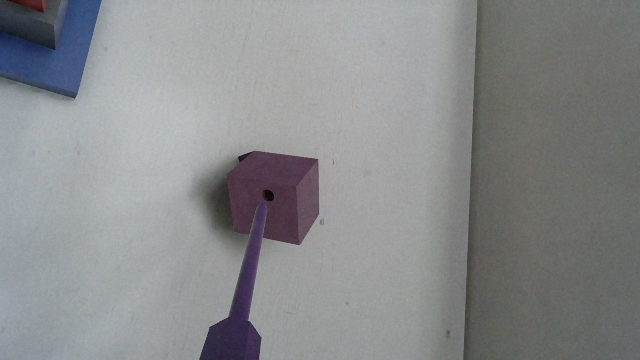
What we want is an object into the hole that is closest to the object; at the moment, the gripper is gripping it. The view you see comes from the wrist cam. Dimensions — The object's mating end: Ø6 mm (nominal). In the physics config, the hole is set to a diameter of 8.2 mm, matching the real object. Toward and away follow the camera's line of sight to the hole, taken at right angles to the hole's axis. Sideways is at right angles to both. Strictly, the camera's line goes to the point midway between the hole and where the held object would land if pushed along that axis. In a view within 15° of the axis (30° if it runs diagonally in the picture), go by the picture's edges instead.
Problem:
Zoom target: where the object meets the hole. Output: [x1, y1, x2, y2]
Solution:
[210, 140, 310, 240]
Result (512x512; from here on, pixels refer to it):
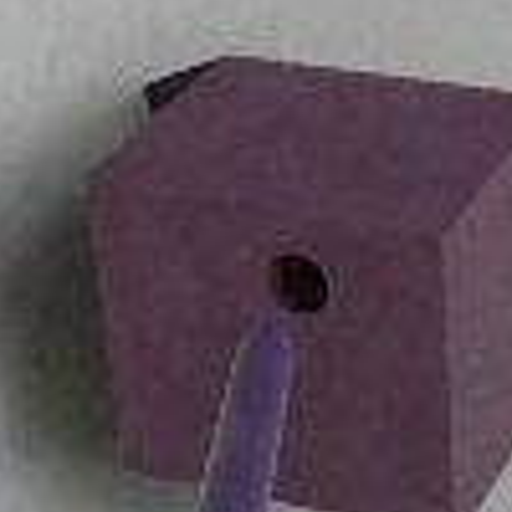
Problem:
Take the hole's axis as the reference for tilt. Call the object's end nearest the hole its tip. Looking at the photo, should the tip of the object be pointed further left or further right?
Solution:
It should be pointed further right.
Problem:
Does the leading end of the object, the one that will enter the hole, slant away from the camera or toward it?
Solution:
away
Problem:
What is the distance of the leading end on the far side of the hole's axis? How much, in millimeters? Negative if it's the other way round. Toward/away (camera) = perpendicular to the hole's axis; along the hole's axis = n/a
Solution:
-4.5
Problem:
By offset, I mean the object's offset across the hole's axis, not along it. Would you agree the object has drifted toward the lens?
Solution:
Yes
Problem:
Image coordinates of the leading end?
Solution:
[273, 318]
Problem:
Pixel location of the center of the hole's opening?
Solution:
[296, 284]
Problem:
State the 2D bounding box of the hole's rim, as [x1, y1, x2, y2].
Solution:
[264, 253, 329, 315]
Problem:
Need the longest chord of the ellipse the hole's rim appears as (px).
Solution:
70 px
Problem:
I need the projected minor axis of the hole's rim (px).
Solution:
54 px
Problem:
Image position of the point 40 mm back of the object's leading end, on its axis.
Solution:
[244, 451]
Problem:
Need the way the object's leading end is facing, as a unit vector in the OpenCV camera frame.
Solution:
[-0.07, -0.25, 0.97]
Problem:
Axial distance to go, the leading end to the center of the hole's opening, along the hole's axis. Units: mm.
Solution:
12.4 mm
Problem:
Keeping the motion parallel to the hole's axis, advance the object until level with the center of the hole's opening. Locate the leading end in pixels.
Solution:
[320, 265]
